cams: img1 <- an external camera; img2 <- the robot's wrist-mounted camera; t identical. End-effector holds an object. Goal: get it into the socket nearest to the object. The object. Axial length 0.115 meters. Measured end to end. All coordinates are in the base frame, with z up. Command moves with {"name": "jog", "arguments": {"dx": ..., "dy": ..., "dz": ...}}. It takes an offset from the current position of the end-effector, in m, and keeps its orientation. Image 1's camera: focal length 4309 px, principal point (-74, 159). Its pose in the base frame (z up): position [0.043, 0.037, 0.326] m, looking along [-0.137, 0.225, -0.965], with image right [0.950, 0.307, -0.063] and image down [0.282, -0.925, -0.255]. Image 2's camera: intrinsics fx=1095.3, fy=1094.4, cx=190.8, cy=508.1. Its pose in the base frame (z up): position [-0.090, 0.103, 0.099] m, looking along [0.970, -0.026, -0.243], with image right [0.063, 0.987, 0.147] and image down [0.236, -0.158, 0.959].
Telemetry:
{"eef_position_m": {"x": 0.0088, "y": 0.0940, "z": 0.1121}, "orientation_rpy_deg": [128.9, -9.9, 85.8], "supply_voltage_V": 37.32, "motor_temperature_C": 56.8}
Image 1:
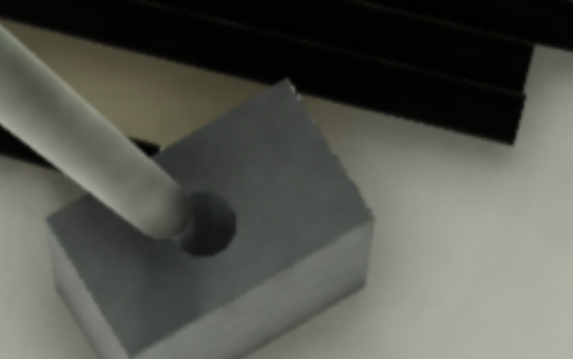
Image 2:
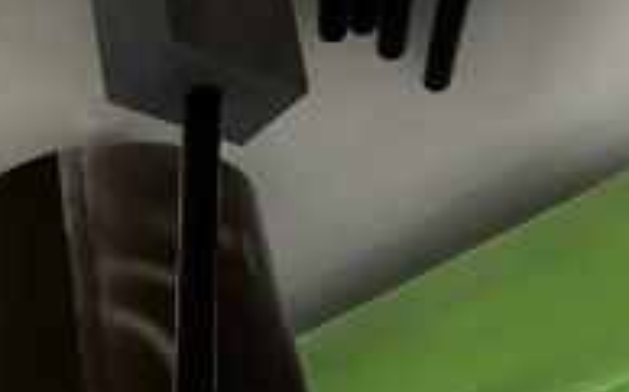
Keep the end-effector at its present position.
{"name": "jog", "arguments": {"dx": 0.0000, "dy": 0.0000, "dz": 0.0000}}
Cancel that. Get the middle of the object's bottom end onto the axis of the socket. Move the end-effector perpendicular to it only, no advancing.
{"name": "jog", "arguments": {"dx": 0.0029, "dy": 0.0004, "dz": 0.0000}}
